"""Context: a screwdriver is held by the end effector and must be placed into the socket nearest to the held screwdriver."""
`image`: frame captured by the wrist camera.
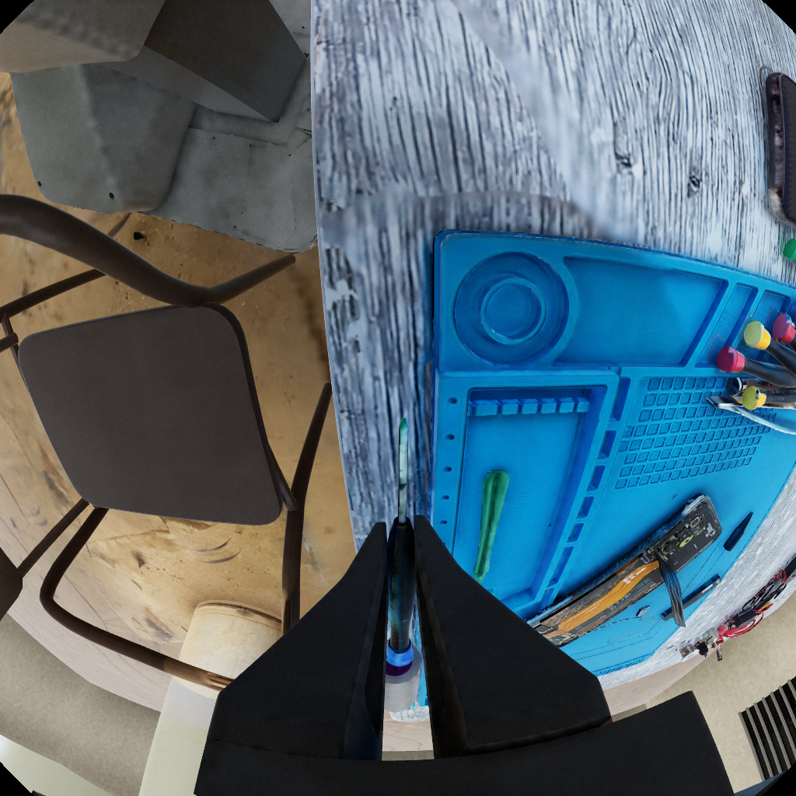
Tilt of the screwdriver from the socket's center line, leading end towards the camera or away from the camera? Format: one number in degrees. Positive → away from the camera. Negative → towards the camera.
-5
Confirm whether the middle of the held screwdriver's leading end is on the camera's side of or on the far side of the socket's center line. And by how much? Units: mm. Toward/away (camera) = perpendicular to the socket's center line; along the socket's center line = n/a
camera's side, 0.2 mm
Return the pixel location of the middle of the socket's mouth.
(394, 660)
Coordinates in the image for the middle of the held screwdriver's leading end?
(399, 655)
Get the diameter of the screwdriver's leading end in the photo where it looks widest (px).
29 px
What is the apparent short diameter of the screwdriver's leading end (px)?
24 px
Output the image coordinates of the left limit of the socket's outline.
(379, 660)
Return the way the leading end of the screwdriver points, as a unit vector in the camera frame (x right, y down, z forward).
[-0.01, 0.92, 0.39]
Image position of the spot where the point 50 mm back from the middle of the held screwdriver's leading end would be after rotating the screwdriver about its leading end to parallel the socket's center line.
(399, 602)
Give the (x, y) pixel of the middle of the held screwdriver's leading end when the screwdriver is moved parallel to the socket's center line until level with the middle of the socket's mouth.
(399, 661)
